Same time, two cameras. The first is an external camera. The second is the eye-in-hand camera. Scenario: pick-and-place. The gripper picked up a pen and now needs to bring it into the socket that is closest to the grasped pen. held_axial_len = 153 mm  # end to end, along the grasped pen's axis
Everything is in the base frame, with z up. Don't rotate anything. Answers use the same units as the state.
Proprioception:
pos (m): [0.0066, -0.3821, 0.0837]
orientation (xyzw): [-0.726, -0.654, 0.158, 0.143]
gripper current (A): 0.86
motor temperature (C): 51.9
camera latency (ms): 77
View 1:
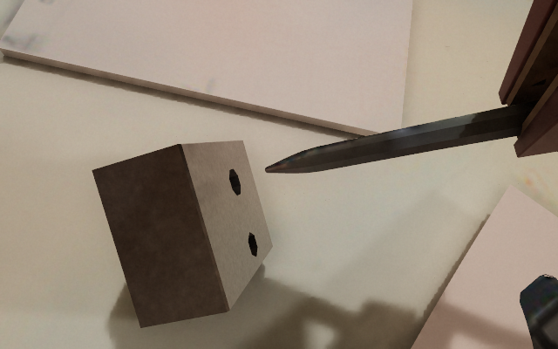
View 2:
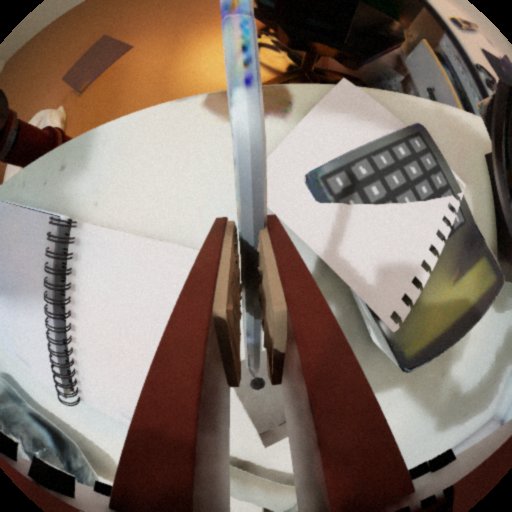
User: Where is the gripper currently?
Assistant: [0.0066, -0.3821, 0.0837]
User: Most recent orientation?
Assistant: [-0.726, -0.654, 0.158, 0.143]
